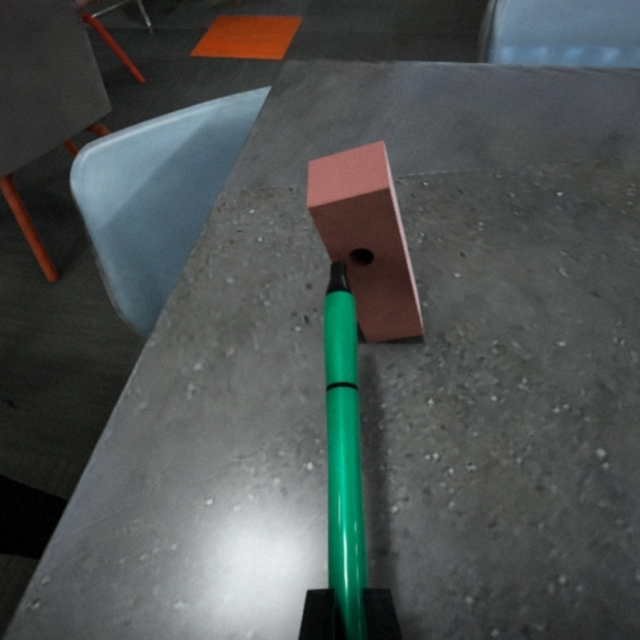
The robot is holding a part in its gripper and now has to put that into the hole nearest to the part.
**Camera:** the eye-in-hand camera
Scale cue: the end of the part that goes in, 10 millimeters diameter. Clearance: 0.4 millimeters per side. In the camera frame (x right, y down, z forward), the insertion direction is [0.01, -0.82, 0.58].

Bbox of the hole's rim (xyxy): [347, 248, 373, 266]
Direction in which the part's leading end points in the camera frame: [0.00, -0.83, 0.56]
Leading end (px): [338, 265]
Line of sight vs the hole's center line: 46.6°
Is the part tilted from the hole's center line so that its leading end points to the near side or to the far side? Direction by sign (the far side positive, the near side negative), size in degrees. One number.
-1.0
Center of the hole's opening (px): [360, 257]
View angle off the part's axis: 48.5°
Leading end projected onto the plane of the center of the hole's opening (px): [337, 255]
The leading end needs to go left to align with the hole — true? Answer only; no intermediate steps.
No
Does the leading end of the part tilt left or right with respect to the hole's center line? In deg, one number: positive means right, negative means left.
-0.5
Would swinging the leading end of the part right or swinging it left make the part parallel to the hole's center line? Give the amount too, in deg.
Right, 0.5°
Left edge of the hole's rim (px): [347, 258]
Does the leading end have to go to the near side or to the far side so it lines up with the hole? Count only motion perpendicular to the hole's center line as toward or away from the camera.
Far side
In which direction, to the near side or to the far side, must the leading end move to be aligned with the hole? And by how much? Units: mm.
Far side, 2.1 mm
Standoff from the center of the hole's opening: 5.4 mm
